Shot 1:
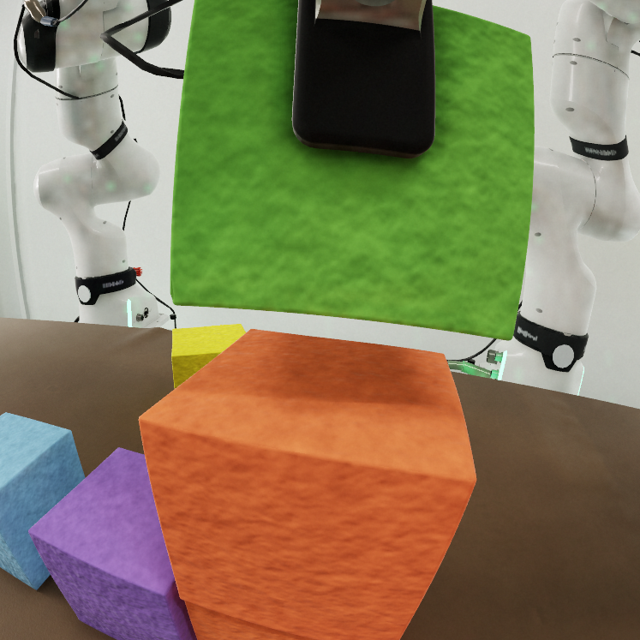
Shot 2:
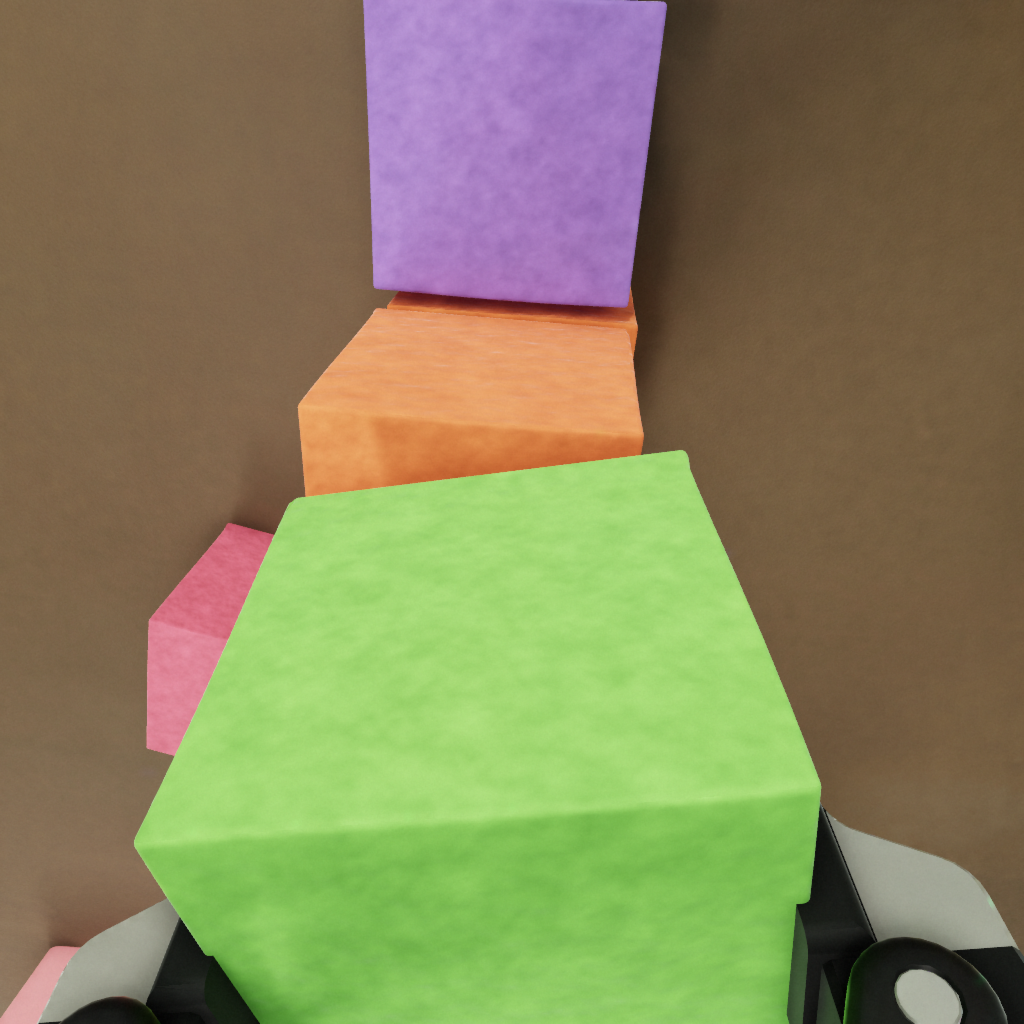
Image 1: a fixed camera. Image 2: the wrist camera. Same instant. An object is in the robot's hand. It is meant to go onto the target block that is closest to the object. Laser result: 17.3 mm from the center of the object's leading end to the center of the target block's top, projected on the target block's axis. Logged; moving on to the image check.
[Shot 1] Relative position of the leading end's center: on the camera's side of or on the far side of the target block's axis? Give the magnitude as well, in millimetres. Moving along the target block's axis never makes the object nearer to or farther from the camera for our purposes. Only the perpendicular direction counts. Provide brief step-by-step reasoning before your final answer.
Shot 1: leading end at [339, 294], target block at [328, 377]
Shot 2: leading end at [513, 624], target block at [463, 565]
Let g be the gap along the axis, d the offset away from shot 1's camera, and s the offset to the right in shot 1
s ≈ 1.0 mm
In shot 1 it looks 20.2 mm out along the axis: 0.92 g + 0.4 d = 20.2
In shot 2 it looks 10.9 mm across the axis (right is positive): 0.96 d + 0.29 s = 10.9
Solving: g = 17.2 mm, d = 11.1 mm
Answer: Far side, 11.1 mm
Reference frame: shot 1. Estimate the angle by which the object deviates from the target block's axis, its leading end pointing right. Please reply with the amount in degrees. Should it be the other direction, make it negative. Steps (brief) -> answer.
Leading end at [339, 294]
30 mm back along its center line: [349, 173]
If it were straight, that would be at [345, 171]
The difference has a component of 4.9 px right
At about 4.31 px/mm, that's 4.9 / 4.31 = 1.1 mm
Its rear end leans asin(1.1 / 30) = 2° that way, so its leading end points left
Answer: -2
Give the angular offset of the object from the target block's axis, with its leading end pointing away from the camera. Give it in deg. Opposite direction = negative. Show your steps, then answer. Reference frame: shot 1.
If it were straight, the object would be seen about 79° from end-on
It's seen about 83° from end-on
Its rear end leans 83 - 79 = 4° away from the camera, so its leading end points towards the camera
Answer: -4
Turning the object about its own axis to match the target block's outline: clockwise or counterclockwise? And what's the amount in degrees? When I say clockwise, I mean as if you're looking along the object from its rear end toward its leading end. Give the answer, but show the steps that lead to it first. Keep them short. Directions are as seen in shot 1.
Across its leading end, its midline runs from [214, 285] to [457, 310]
Matched to the target block, that would run from [222, 282] to [464, 315]
So it's rolled about 12° counterclockwise
Answer: Clockwise, 12°
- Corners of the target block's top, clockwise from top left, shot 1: [134, 418], [250, 327], [447, 352], [483, 480]
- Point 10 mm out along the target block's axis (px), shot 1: [331, 335]
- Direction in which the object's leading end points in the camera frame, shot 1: [-0.07, 0.92, 0.40]
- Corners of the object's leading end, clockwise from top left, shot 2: [293, 496], [686, 447], [694, 728], [383, 758]
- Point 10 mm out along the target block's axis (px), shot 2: [456, 596]
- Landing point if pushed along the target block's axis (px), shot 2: [520, 568]
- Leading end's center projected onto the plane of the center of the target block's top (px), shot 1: [334, 360]
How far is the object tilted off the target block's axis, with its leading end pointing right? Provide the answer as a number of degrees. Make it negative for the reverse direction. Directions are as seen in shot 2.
-4
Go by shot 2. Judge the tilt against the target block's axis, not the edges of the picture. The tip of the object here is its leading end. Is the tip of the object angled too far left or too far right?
Too far left
